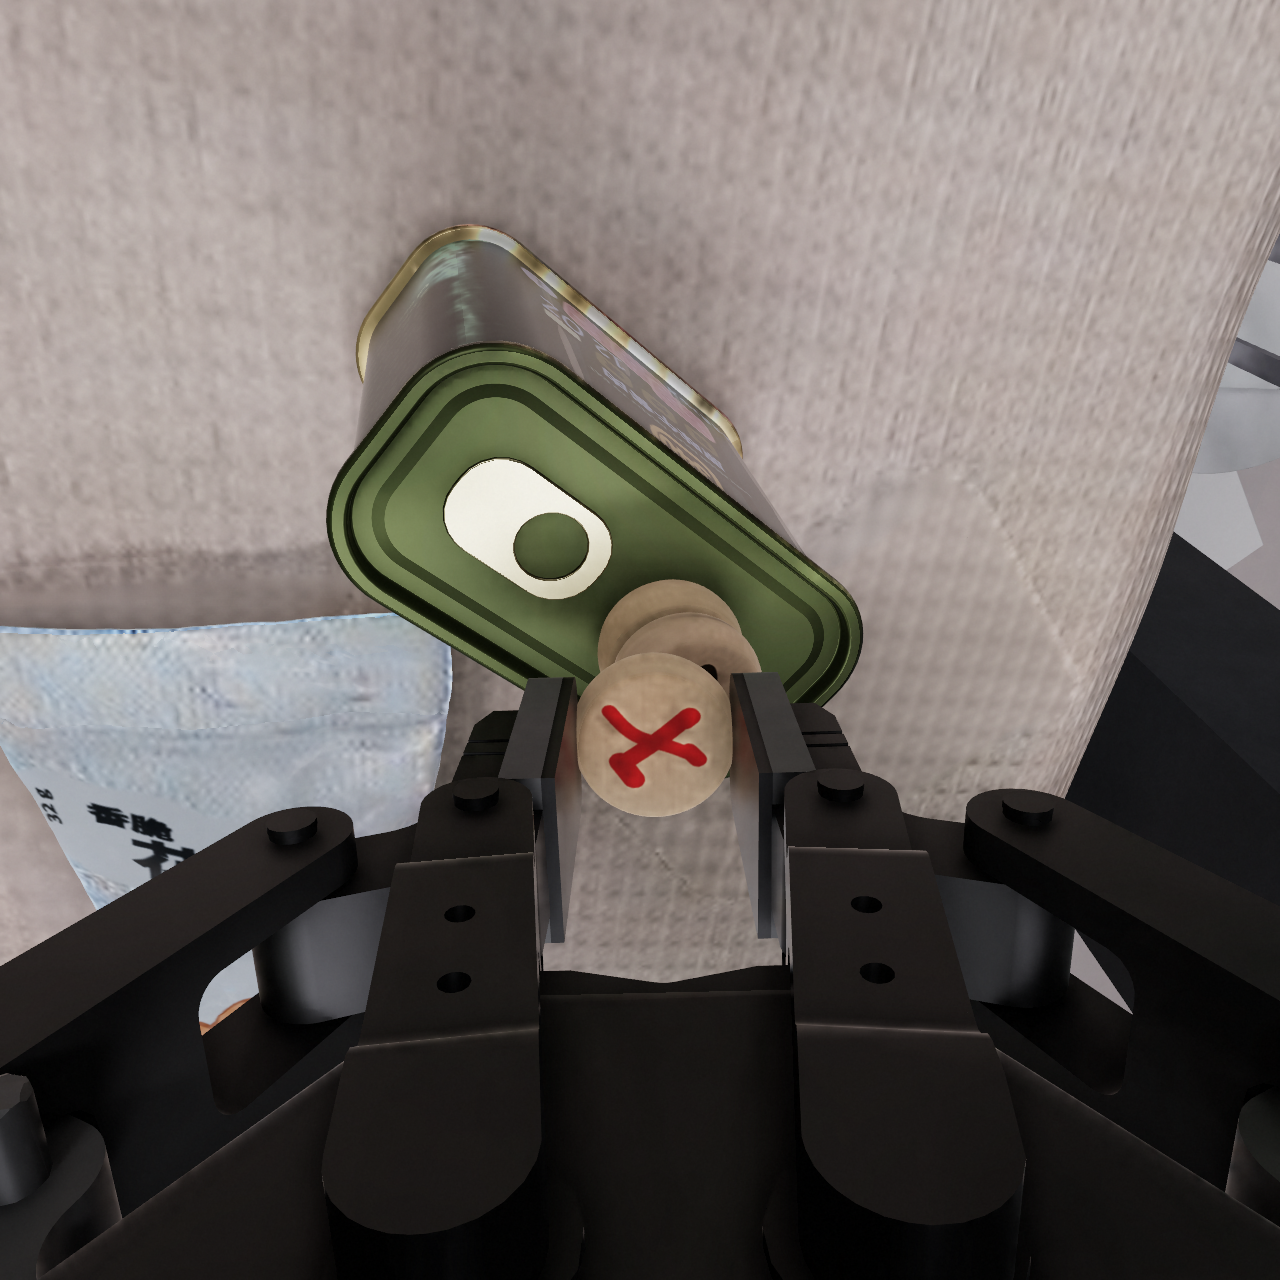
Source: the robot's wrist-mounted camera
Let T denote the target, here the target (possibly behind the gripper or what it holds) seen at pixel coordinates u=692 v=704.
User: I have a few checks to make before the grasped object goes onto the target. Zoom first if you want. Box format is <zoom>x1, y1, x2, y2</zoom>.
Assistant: <zoom>460, 570, 820, 930</zoom>
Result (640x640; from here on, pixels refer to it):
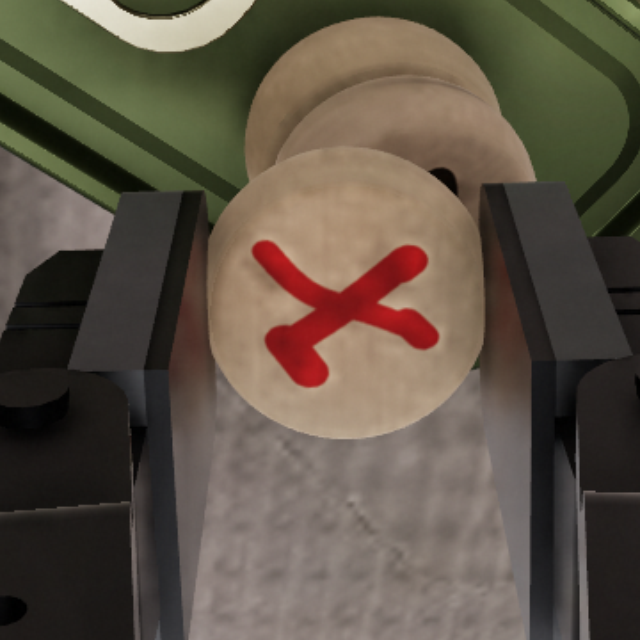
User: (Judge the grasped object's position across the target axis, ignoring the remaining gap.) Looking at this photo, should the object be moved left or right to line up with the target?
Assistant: It should be moved right.
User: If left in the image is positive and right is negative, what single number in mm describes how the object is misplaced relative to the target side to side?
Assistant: +6.7 mm
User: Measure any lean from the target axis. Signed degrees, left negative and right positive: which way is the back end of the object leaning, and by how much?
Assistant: -5°
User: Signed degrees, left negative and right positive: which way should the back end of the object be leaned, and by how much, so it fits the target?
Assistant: +5°
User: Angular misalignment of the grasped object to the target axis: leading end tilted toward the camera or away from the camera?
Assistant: away
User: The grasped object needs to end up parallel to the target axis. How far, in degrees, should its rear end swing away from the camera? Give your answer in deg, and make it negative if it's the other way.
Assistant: 17
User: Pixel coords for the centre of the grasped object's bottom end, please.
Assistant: [344, 270]
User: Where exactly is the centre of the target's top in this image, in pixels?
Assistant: [414, 239]
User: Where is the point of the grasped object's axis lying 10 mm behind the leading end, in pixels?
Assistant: [346, 315]
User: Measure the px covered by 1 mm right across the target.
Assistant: 11.2
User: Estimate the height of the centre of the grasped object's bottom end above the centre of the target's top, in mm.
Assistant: 3.4
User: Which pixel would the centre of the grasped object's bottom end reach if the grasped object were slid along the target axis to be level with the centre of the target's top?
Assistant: [338, 248]
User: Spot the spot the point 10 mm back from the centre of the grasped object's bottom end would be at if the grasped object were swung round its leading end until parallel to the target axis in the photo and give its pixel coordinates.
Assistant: [366, 341]
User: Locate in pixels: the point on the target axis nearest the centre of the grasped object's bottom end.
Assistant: [422, 261]
